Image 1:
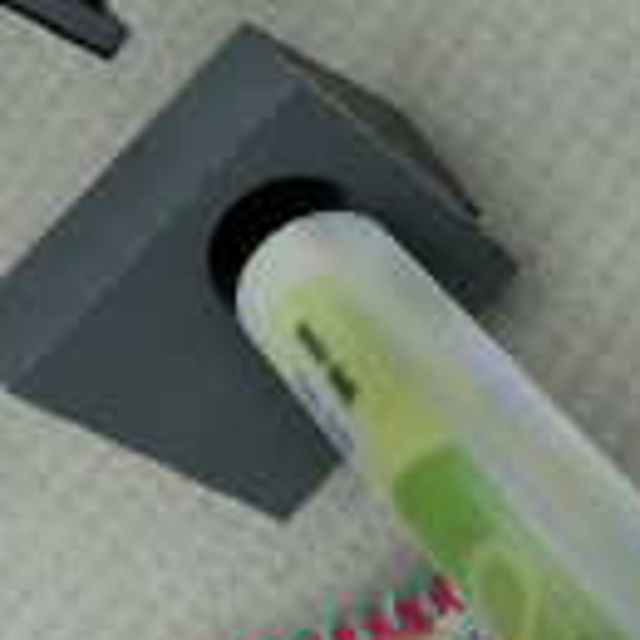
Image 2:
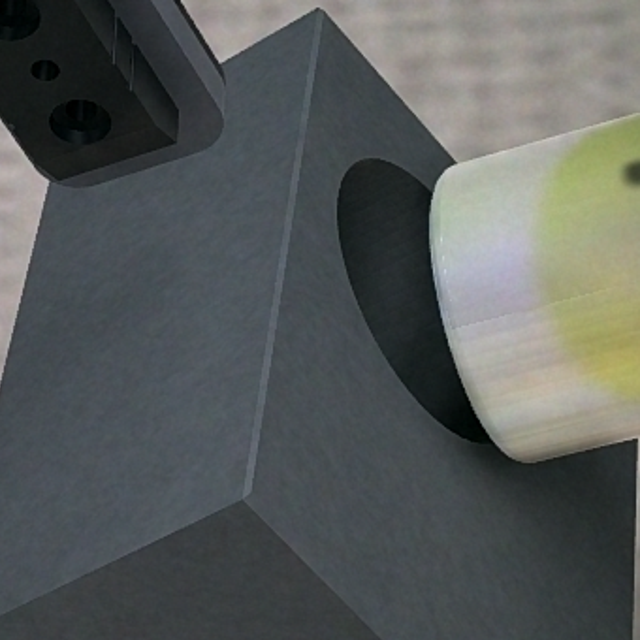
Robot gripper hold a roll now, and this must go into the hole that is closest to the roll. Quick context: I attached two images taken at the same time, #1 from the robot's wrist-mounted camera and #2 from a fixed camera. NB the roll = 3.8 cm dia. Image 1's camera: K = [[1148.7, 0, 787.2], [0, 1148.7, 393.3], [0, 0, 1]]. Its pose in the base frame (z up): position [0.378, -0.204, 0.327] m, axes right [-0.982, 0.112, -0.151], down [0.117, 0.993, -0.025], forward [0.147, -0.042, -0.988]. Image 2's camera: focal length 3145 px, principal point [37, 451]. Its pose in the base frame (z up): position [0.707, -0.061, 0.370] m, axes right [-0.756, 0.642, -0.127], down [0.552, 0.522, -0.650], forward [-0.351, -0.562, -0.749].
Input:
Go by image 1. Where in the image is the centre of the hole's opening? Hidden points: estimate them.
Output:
[299, 256]
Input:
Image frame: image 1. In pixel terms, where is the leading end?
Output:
[316, 280]
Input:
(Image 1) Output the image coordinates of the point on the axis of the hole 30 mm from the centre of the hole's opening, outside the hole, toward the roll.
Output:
[340, 314]
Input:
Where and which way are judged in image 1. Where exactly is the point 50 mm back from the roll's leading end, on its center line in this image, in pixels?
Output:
[430, 408]
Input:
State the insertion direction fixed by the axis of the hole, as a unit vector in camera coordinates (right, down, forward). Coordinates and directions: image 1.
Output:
[-0.57, -0.49, 0.66]
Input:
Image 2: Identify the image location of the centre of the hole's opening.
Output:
[430, 299]
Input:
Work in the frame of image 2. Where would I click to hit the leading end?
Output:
[480, 317]
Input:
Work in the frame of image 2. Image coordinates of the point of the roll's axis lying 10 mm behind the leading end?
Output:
[557, 297]
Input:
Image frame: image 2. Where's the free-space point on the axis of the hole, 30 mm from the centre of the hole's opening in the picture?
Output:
[637, 195]
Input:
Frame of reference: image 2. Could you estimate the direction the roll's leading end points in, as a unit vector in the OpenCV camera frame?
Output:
[-0.89, 0.23, 0.40]
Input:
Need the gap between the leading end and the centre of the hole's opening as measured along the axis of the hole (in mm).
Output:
4.3 mm
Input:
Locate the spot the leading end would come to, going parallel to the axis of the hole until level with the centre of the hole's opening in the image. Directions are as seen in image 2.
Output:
[451, 331]
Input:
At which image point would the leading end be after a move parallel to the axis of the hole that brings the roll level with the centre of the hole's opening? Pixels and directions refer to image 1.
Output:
[311, 272]
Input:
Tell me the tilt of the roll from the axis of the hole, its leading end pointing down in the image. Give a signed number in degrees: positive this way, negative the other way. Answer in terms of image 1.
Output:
-11
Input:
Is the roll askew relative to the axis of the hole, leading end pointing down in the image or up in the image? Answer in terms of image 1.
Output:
up
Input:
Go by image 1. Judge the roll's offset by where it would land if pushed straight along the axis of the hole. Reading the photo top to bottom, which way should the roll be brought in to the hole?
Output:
Toward the top
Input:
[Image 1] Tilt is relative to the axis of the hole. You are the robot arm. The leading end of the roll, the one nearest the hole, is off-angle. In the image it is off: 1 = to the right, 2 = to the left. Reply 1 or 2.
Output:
2
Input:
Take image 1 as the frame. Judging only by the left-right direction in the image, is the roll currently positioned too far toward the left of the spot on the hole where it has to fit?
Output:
No
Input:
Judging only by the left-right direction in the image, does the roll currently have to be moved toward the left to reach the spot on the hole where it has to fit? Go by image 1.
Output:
Yes
